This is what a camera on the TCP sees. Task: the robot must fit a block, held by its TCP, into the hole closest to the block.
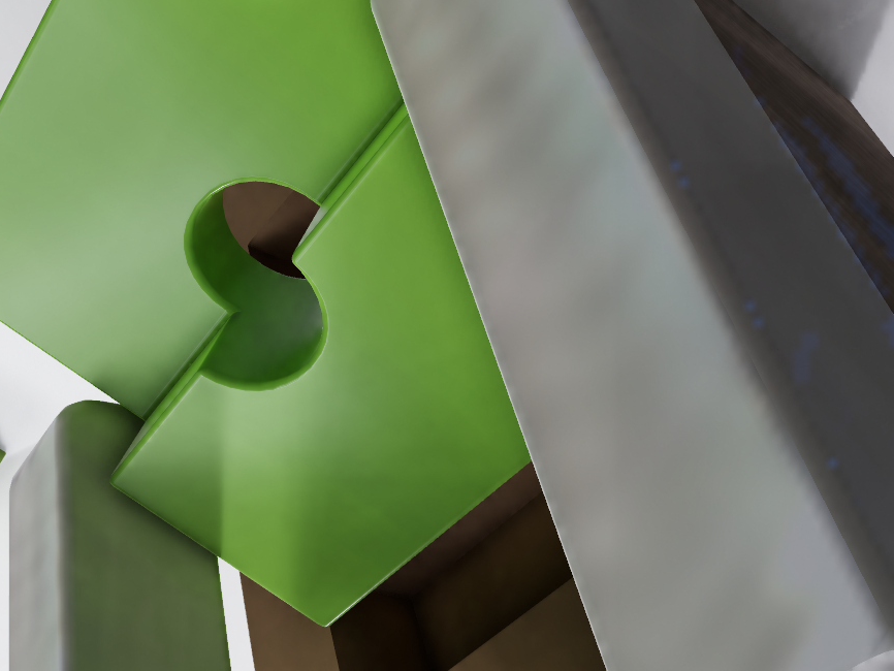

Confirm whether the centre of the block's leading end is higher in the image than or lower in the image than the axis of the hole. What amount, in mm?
9 mm higher
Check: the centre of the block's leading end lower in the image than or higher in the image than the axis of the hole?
higher
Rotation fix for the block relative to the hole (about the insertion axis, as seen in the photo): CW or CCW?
CCW
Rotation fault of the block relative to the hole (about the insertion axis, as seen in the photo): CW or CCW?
CW
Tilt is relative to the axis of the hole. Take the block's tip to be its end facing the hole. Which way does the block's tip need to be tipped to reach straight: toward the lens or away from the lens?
Away from the lens, by 23.7°.
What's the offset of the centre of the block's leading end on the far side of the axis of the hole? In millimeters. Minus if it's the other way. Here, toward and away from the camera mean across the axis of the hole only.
-7
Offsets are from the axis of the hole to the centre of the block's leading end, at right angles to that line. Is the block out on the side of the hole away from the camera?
No
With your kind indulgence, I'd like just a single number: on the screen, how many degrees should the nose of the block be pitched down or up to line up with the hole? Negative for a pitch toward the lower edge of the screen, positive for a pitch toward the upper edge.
+16.8°
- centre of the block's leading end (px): [504, 429]
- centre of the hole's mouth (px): [500, 520]
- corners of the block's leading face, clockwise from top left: [367, 506], [712, 195], [719, 309], [325, 631]
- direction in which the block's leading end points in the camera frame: [0.80, 0.59, 0.14]
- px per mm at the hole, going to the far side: 6.5
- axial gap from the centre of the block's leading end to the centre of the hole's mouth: 10 mm
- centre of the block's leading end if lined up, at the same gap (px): [437, 502]
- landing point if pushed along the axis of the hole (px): [565, 452]
